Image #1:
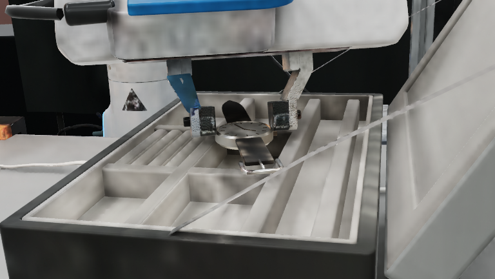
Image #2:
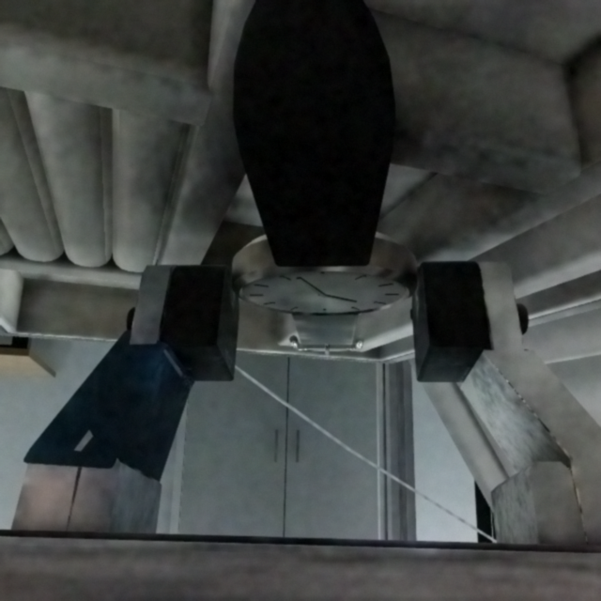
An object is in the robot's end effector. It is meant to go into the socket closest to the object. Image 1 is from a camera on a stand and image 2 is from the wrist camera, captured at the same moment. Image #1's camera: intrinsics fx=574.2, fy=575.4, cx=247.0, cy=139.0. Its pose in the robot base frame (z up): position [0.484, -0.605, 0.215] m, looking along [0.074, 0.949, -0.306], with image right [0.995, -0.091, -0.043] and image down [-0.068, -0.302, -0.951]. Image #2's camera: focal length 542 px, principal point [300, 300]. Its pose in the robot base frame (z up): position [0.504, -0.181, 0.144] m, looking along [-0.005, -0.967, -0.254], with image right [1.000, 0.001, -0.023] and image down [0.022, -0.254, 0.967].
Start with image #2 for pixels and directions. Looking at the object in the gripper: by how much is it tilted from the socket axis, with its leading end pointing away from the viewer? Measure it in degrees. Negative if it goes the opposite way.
0
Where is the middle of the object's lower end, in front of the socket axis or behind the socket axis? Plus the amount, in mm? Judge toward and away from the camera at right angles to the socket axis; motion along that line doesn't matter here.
in front, 4 mm
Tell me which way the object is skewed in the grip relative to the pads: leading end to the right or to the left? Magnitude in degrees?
0 degrees
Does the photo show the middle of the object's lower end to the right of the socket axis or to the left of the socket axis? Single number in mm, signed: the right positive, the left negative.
0
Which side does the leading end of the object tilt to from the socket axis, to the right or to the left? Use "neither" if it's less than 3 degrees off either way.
neither
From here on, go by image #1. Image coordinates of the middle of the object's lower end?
[244, 141]
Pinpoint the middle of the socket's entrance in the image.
[246, 147]
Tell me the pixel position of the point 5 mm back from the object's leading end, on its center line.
[244, 133]
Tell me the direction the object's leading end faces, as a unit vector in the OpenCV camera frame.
[0.03, 0.95, 0.31]
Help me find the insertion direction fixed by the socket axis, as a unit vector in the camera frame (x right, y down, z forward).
[0.04, 0.95, 0.31]
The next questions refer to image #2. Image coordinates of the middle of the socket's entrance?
[326, 248]
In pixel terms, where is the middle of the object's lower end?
[323, 256]
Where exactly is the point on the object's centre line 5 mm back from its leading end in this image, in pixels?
[323, 281]
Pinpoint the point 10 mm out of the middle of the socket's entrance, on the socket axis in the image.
[325, 296]
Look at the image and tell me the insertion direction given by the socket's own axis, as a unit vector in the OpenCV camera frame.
[0.02, -0.97, 0.25]
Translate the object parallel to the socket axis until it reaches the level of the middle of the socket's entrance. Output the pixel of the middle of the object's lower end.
[323, 242]
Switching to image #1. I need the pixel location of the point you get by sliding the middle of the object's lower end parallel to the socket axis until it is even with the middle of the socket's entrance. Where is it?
[244, 146]
